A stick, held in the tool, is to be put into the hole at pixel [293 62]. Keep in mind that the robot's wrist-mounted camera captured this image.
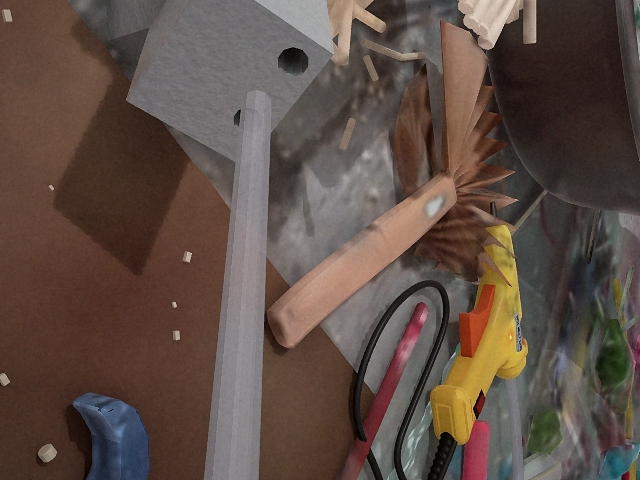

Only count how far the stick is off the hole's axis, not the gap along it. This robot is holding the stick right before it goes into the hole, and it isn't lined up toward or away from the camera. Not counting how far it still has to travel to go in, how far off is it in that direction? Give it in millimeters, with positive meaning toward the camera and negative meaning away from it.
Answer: -2.8 mm
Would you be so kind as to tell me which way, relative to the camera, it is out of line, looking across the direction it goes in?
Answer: Away from the camera
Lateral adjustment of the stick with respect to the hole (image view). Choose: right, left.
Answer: Right
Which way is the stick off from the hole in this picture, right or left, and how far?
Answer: Left, 8.9 mm
